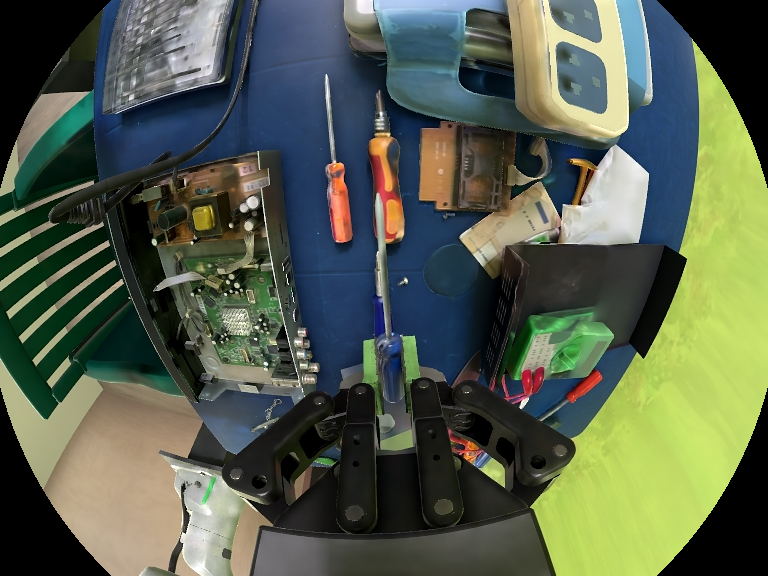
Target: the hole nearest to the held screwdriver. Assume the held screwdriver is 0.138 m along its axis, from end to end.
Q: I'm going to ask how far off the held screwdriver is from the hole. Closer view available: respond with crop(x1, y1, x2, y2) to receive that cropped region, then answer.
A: crop(330, 290, 490, 450)
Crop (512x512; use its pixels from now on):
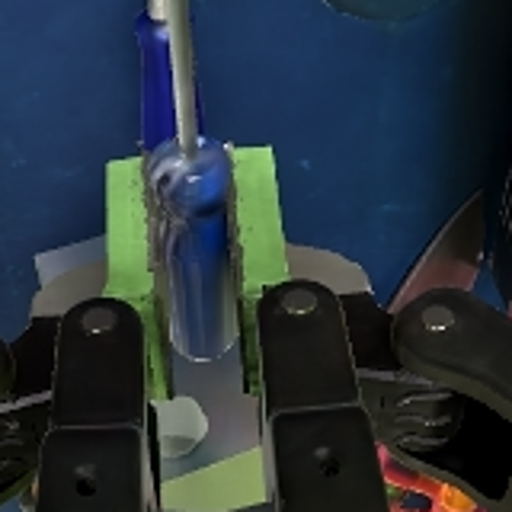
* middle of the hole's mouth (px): (167, 424)
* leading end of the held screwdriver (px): (202, 336)
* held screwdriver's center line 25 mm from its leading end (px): (198, 272)
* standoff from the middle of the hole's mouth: 32.4 mm
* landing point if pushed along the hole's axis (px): (207, 416)
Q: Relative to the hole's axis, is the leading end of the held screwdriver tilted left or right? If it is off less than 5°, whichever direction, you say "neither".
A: neither
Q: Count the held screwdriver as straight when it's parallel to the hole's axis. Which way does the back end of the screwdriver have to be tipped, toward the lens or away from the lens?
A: Away from the lens
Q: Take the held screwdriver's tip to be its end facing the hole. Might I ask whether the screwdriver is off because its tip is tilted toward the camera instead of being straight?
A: No
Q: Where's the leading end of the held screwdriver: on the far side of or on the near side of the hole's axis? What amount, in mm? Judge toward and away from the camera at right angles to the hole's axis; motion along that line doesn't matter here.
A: 1.7 mm to the far side
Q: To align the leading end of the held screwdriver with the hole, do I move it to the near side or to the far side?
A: near side
